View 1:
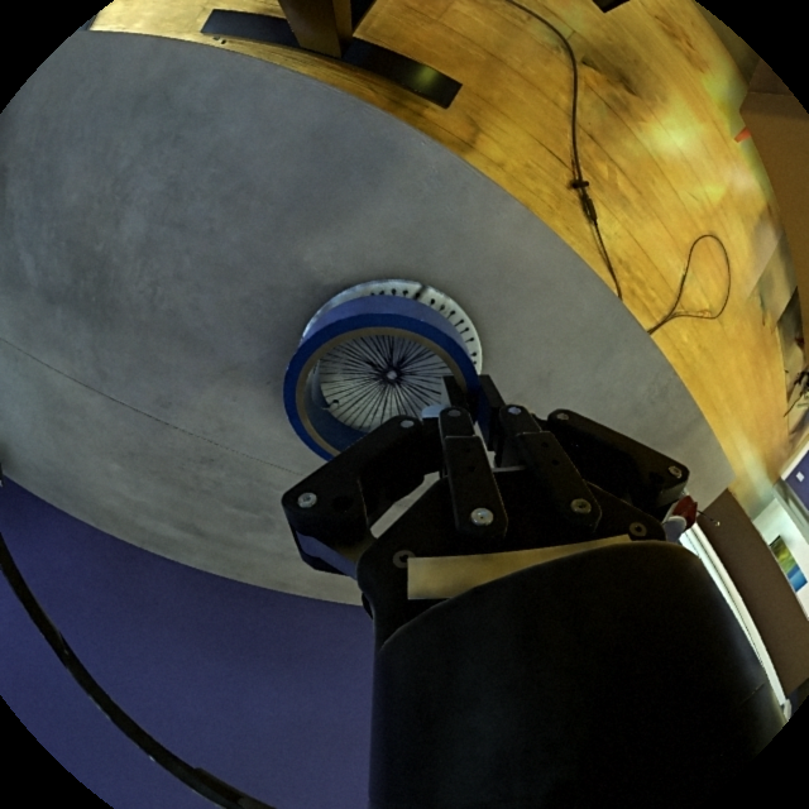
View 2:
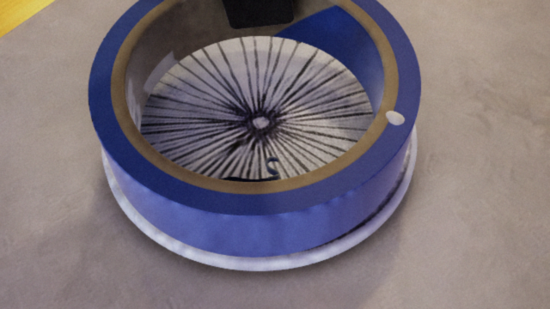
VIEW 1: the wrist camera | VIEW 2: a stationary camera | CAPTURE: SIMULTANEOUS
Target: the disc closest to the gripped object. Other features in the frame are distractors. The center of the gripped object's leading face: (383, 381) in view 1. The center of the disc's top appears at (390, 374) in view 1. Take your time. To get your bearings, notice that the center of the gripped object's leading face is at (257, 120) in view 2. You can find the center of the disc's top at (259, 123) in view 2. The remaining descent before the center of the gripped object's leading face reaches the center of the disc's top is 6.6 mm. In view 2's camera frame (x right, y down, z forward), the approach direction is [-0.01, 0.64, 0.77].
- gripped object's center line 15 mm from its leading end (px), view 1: (381, 397)
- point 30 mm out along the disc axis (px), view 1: (396, 407)
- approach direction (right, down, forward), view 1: [-0.12, -0.59, 0.80]
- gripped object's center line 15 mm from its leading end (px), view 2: (255, 90)
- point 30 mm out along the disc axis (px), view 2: (258, 55)
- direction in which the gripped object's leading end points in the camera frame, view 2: [0.01, 0.56, 0.83]
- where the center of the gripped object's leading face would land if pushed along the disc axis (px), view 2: (257, 134)
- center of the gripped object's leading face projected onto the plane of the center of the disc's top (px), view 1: (382, 374)
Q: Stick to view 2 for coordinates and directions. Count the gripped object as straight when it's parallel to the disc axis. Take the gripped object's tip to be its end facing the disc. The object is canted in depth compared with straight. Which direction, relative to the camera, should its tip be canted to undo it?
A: Toward the camera
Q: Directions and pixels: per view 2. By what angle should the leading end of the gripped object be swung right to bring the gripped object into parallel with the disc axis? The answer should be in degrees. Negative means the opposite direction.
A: -1
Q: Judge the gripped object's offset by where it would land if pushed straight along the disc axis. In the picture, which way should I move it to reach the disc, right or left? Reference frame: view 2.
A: right
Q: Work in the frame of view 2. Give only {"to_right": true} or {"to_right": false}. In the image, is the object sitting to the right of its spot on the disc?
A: {"to_right": false}
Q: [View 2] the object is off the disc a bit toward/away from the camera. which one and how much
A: toward, 4.7 mm
